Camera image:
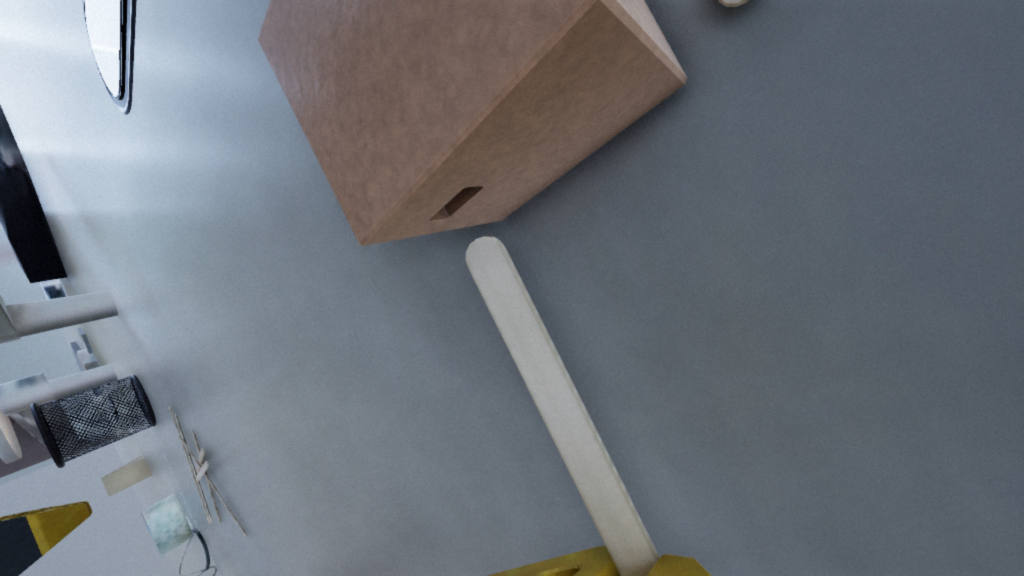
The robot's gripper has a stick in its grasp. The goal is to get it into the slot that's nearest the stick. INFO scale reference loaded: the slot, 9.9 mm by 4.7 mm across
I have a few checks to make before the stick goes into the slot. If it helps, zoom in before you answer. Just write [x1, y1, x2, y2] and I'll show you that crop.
[260, 110, 640, 490]
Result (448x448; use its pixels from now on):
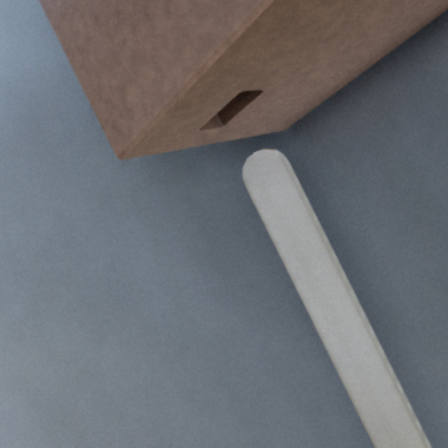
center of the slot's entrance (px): x=230, y=110
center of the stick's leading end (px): x=255, y=152
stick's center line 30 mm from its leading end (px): x=363, y=369
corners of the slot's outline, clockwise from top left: x=197, y=131, x=241, y=90, x=265, y=89, x=221, y=127
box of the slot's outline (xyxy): [197, 89, 265, 131]
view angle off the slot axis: 72°
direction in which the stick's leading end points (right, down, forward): [-0.45, -0.89, 0.02]
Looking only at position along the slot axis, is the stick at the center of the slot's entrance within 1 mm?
no
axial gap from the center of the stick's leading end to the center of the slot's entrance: 7 mm
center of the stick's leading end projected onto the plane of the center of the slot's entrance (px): x=229, y=101
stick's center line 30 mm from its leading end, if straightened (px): x=367, y=369
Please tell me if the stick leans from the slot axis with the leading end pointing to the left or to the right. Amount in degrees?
right, 1°
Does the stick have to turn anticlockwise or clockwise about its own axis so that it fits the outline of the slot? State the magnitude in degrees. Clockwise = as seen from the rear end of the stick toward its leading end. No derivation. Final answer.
anticlockwise, 16°
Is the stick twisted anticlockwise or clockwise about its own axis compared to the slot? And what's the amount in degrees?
clockwise, 16°
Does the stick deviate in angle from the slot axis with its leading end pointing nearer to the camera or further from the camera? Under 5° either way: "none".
none
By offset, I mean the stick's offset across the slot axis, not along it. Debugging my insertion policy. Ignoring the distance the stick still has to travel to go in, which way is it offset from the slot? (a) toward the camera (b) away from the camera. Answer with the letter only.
a
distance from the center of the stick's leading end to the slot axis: 4 mm
